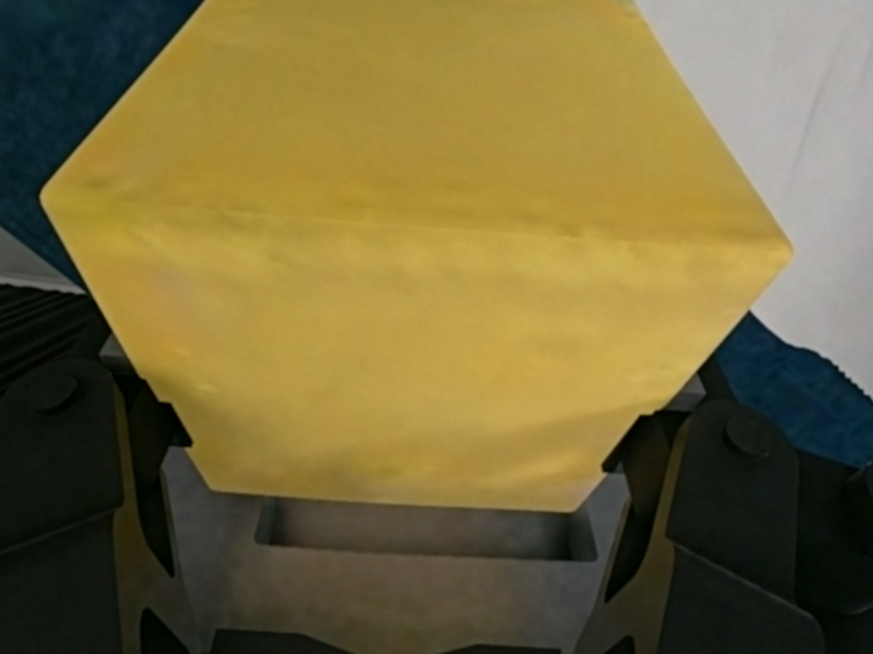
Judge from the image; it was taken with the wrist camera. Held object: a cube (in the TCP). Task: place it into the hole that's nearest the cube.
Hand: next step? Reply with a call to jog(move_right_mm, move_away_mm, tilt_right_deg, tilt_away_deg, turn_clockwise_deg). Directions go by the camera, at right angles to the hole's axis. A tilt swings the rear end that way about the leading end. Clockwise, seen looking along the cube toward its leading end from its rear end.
jog(8.0, 4.3, -1, 8, 0)
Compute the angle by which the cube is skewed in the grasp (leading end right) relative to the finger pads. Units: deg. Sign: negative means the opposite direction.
-0.7
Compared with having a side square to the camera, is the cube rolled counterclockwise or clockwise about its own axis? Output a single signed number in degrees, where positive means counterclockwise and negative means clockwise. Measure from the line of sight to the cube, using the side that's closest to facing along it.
1.4
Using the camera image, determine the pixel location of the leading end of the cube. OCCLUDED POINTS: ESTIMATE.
(403, 355)
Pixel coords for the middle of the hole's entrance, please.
(428, 413)
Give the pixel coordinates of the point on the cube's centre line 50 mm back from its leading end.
(419, 179)
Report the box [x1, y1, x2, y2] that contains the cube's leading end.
[208, 242, 575, 519]
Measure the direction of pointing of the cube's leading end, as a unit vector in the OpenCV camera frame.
[-0.07, 0.66, 0.75]
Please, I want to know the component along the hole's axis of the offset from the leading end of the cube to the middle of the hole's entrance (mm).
26.1 mm
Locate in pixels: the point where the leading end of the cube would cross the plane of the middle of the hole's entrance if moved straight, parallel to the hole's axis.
(397, 422)
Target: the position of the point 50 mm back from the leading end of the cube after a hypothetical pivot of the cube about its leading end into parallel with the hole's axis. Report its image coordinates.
(419, 158)
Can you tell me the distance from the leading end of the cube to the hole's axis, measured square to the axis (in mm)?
9.1 mm
